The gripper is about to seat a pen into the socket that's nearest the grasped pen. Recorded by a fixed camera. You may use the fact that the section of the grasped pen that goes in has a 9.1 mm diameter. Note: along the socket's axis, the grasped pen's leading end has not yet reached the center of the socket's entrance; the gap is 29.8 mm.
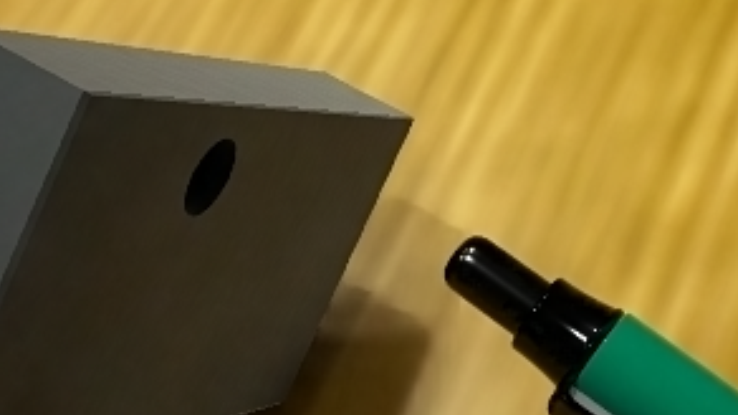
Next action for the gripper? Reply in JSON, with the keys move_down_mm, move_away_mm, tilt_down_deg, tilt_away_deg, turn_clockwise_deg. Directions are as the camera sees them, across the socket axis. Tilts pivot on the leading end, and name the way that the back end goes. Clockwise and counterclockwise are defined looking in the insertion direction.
{"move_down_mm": 5.3, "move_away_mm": 3.0, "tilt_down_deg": -8, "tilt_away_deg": -7, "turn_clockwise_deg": 0}

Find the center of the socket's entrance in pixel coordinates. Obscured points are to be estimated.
(210, 177)

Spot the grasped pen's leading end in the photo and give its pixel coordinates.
(455, 253)

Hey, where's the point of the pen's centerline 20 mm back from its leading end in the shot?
(609, 365)

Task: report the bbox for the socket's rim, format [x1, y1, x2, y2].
[184, 138, 236, 216]

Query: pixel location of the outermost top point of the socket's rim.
(231, 139)

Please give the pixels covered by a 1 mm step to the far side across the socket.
3.5

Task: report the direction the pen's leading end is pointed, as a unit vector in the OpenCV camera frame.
[-0.81, -0.57, 0.15]

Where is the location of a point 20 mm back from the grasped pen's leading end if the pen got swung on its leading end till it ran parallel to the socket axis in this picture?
(620, 342)

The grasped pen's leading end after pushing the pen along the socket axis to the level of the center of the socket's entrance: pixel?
(224, 130)

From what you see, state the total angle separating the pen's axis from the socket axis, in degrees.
10 deg
